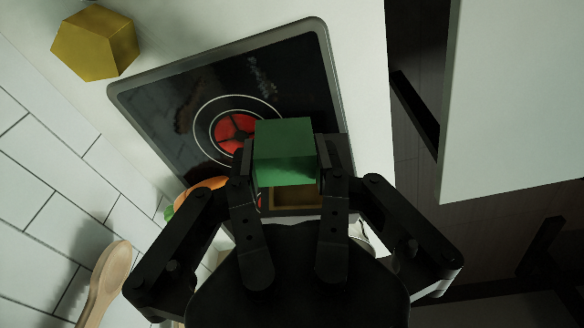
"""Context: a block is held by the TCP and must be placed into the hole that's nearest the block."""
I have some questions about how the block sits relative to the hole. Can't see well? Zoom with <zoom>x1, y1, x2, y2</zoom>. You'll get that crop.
<zoom>240, 120, 370, 250</zoom>
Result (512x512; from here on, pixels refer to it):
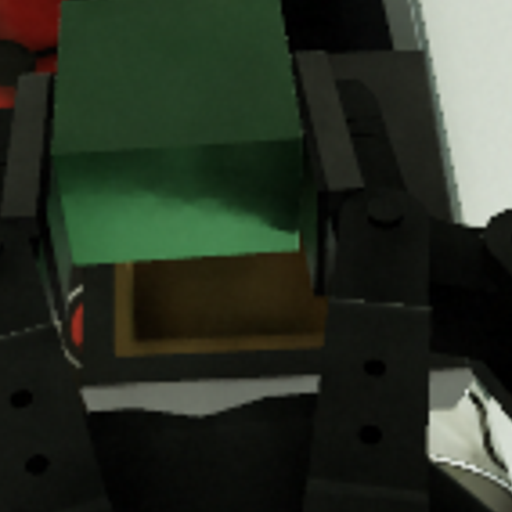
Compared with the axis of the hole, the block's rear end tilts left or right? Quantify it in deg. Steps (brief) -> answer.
Leading end at [181, 175]
20 mm back along its center line: [175, 91]
If it were straight, that would be at [178, 116]
The difference has a component of 3.0 px left
At about 6.16 px/mm, that's 3.0 / 6.16 = 0.5 mm
Its rear end leans asin(0.5 / 20) = 1° that way, so its leading end points right
So: 1 deg left
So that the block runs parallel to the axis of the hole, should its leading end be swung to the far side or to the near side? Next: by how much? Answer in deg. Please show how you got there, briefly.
If it were straight, the block would be seen about 29° from end-on
It's seen about 44° from end-on
Its rear end leans 44 - 29 = 15° to the far side, so its leading end points to the near side
So: 15 deg to the far side
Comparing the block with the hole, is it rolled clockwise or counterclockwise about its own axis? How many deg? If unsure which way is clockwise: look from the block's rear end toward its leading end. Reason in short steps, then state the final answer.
Across its leading end, its midline runs from [76, 183] to [286, 168]
Matched to the hole, that would run from [76, 181] to [287, 170]
So it's rolled about 1° counterclockwise
So: 1 deg counterclockwise
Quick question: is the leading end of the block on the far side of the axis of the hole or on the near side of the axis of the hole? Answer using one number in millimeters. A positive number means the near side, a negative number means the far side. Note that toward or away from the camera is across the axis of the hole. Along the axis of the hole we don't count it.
0.2
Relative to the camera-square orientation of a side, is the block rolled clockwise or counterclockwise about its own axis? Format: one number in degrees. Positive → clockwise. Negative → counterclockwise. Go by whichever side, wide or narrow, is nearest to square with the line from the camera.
1
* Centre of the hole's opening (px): [228, 240]
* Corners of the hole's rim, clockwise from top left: [127, 155], [319, 147], [339, 332], [128, 342]
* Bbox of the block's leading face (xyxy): [73, 97, 299, 266]
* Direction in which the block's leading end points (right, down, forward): [0.04, 0.70, 0.72]
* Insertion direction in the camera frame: [0.01, 0.48, 0.88]
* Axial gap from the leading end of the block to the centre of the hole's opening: 27.5 mm
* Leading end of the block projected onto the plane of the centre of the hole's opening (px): [185, 241]
